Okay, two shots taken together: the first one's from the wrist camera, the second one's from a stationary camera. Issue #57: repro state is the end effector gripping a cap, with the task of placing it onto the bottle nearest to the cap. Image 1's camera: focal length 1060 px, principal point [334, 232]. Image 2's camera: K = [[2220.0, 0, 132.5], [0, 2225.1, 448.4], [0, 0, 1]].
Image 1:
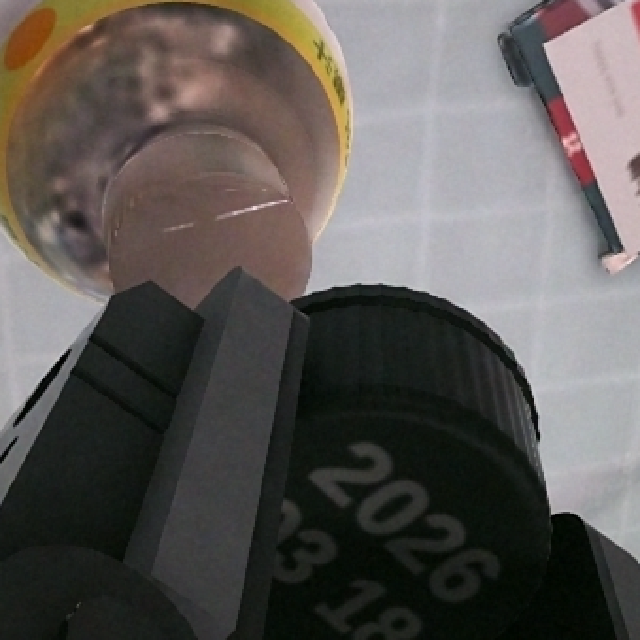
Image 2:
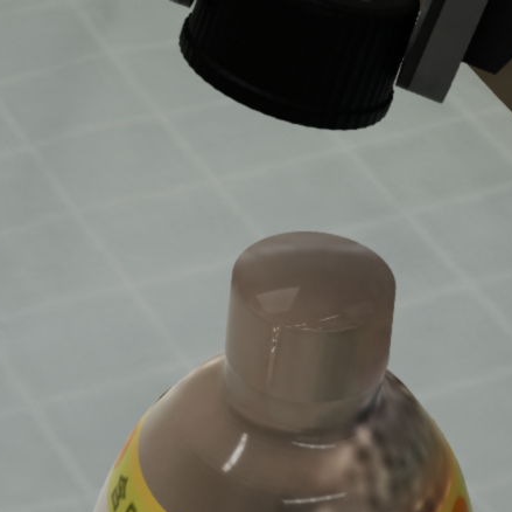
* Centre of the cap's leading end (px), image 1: [370, 429]
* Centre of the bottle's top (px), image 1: [214, 265]
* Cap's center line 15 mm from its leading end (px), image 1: [369, 537]
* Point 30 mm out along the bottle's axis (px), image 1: [256, 395]
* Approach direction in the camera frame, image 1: [-0.24, -0.40, 0.89]
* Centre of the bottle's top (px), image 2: [314, 280]
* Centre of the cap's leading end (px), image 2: [283, 73]
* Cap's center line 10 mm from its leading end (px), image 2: [307, 8]
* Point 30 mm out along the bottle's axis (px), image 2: [333, 112]
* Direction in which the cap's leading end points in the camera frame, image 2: [-0.29, 0.79, 0.55]
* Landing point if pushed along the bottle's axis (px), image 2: [261, 296]
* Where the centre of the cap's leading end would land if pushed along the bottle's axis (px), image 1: [286, 255]
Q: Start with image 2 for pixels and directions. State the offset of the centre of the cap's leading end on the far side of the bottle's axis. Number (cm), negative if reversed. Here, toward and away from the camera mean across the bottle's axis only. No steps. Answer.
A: -0.5
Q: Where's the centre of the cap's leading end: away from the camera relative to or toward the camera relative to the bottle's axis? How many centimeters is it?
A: Toward, 0.5 cm
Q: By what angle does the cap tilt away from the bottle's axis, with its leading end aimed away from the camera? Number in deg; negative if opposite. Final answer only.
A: -9
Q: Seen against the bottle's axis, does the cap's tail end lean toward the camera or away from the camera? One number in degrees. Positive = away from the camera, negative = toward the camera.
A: 9
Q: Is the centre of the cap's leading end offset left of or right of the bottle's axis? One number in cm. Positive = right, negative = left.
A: -0.8
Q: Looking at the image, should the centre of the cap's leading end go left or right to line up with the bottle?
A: Right
